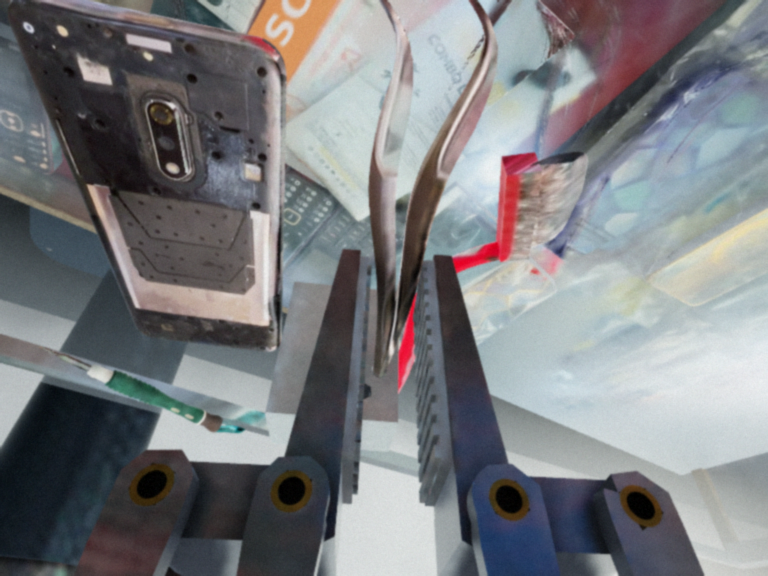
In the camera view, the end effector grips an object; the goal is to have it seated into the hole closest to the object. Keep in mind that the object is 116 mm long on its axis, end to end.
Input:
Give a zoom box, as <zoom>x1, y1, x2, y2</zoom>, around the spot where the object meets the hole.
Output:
<zoom>320, 300, 460, 440</zoom>
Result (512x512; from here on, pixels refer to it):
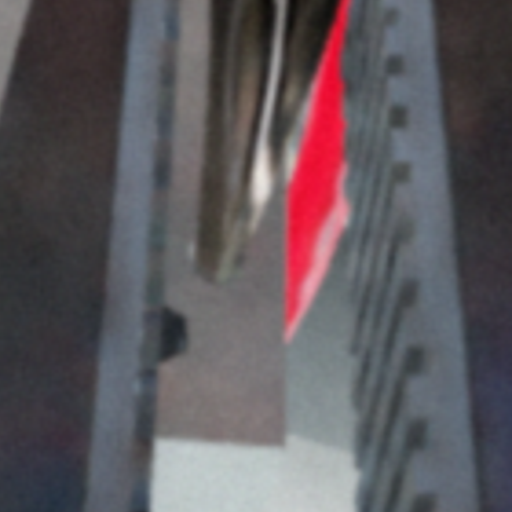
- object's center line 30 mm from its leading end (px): x=250, y=74
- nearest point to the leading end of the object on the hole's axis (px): x=167, y=237
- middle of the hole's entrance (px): x=151, y=332
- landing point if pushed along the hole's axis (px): x=196, y=356
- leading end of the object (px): x=216, y=262
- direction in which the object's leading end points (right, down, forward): [-0.10, 0.66, 0.75]

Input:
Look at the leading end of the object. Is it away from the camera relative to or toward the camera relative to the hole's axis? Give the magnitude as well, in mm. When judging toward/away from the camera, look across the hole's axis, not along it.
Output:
toward, 1.7 mm

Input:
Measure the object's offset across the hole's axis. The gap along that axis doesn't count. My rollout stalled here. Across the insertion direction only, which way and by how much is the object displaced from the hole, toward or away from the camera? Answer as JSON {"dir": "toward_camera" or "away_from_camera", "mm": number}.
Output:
{"dir": "toward_camera", "mm": 1.7}
